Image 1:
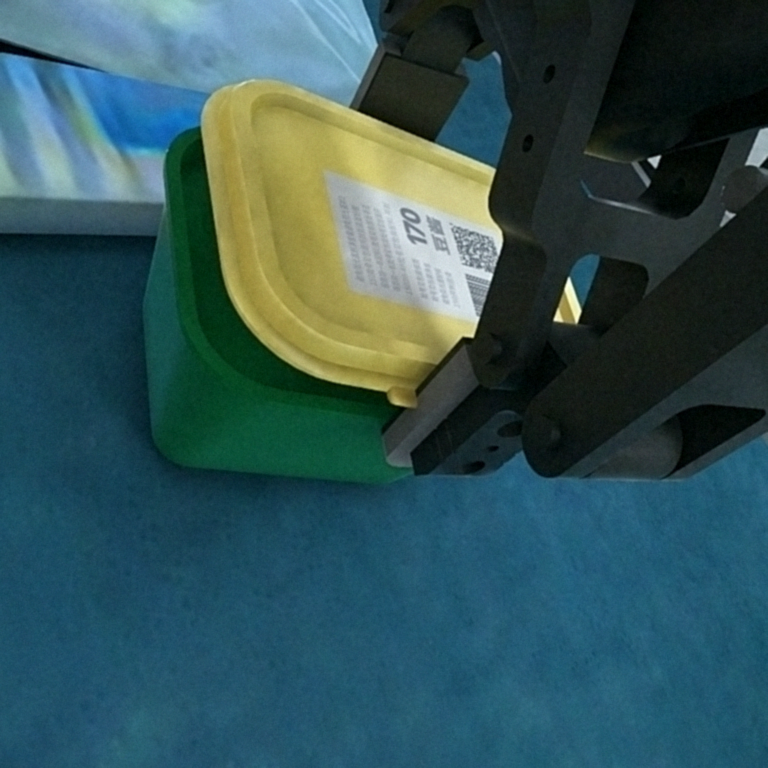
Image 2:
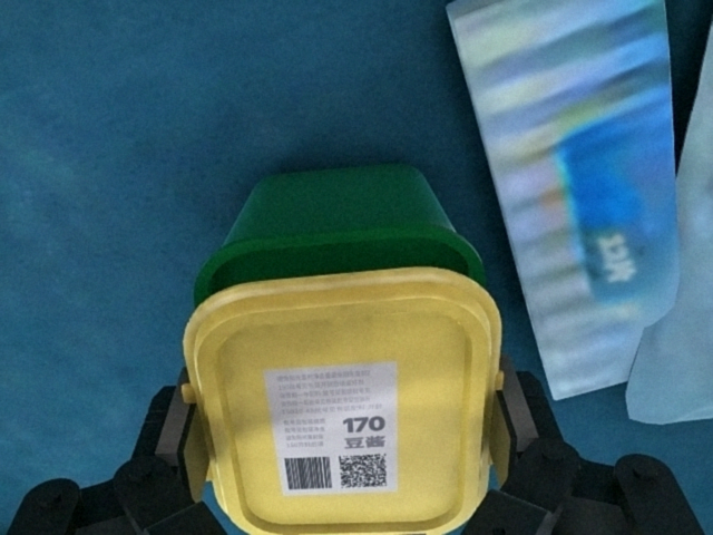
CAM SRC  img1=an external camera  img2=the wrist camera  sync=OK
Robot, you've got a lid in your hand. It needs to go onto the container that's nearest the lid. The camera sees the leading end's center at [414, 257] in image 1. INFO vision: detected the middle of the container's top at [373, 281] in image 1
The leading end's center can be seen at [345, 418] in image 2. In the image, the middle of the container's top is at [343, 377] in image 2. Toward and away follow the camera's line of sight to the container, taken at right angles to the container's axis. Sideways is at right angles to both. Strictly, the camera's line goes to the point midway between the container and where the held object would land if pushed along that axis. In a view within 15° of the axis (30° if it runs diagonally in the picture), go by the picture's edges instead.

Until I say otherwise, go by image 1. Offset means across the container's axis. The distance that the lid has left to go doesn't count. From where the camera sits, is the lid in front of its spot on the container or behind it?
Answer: behind

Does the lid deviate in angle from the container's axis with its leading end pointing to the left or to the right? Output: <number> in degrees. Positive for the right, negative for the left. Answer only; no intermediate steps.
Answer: 0

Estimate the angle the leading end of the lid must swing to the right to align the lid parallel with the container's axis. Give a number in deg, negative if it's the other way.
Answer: 0

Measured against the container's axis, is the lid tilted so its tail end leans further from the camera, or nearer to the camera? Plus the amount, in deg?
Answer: further, 1°
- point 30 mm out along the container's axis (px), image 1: [450, 192]
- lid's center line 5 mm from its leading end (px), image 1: [427, 242]
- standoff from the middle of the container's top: 10.6 mm
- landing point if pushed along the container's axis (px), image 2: [345, 389]
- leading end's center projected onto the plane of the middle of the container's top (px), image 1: [389, 285]

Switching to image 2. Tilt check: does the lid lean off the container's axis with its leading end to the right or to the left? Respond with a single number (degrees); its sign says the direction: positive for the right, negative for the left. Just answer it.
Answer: 0
